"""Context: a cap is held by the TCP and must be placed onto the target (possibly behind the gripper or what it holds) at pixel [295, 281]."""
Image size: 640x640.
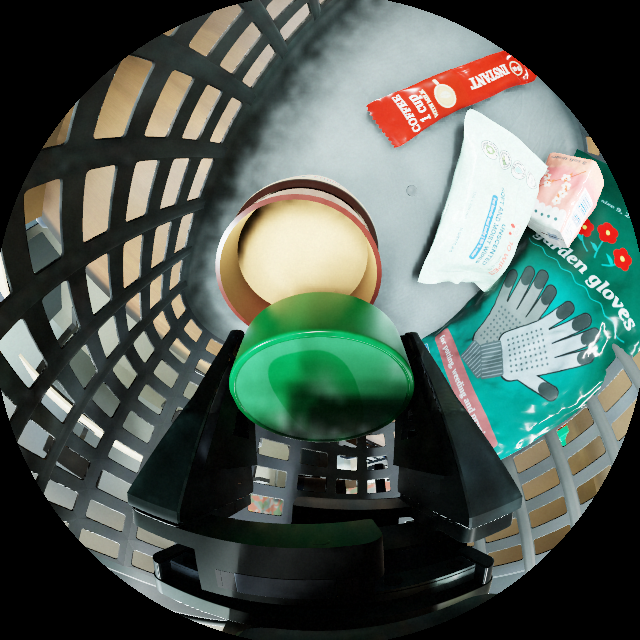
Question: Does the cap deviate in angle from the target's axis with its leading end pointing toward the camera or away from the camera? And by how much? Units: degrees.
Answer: Away, 4 deg
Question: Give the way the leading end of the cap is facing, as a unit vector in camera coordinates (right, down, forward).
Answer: [0.02, -0.57, 0.82]
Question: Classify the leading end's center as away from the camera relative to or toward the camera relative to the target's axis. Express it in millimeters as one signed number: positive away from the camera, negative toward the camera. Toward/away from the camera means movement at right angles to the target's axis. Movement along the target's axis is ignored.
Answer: 33.8
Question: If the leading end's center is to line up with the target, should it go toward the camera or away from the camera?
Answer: Toward
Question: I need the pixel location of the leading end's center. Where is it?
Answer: (321, 364)
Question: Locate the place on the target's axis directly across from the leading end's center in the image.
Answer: (293, 291)
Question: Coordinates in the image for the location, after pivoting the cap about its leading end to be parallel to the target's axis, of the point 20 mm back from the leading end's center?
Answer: (321, 405)
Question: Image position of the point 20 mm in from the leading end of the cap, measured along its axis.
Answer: (321, 403)
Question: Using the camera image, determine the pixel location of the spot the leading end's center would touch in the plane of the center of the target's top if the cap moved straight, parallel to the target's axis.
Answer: (322, 352)
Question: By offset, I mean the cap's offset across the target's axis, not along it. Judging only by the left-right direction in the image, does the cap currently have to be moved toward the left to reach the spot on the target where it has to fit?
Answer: Yes
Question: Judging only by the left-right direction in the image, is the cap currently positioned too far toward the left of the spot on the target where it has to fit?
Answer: No
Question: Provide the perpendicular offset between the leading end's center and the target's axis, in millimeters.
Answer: 36.0 mm
